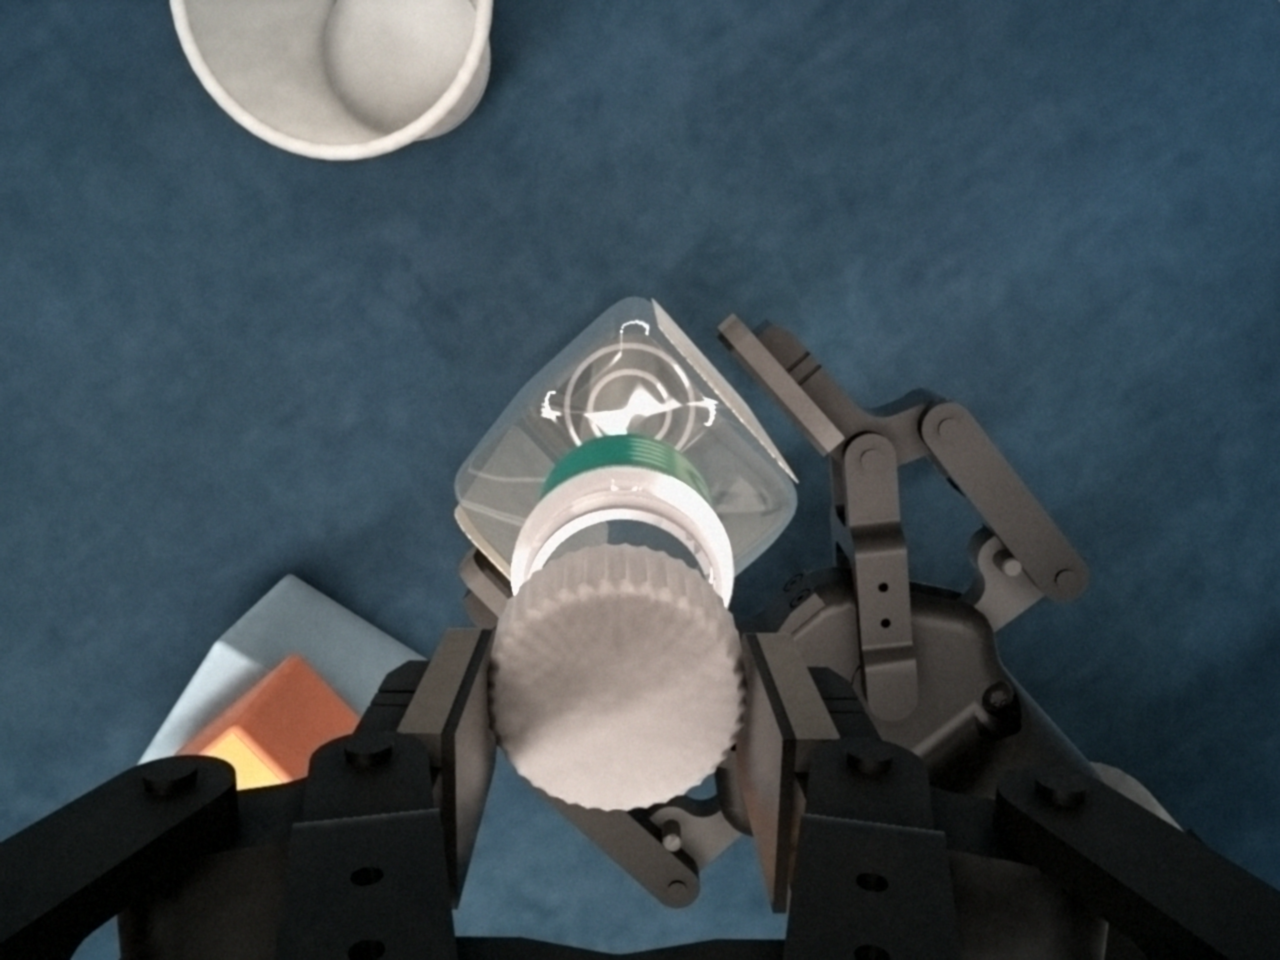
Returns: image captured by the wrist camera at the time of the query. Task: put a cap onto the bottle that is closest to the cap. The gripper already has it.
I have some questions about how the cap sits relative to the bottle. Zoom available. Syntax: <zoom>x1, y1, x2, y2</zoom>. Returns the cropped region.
<zoom>370, 390, 850, 870</zoom>
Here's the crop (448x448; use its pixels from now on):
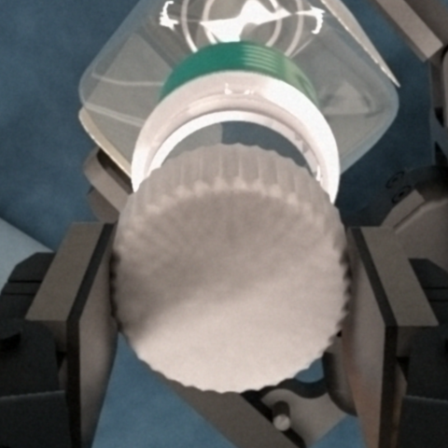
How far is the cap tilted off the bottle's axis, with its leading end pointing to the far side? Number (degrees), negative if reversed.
-6
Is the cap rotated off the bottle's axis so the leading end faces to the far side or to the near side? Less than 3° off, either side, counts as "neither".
near side
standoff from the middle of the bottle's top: 8.0 mm
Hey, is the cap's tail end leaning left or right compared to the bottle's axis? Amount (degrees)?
1° right
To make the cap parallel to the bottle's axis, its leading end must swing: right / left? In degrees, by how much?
1° right
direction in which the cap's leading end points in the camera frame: [-0.02, -0.32, 0.95]
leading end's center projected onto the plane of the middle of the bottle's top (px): (231, 229)
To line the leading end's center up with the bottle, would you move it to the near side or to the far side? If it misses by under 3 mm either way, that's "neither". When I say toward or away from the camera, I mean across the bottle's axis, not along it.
near side
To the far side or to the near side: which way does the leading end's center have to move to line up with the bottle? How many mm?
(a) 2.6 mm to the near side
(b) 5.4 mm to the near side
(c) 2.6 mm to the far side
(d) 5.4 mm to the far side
b
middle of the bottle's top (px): (234, 199)
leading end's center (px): (229, 247)
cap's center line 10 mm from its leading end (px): (229, 279)
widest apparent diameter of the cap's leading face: 230 px
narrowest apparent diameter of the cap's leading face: 204 px
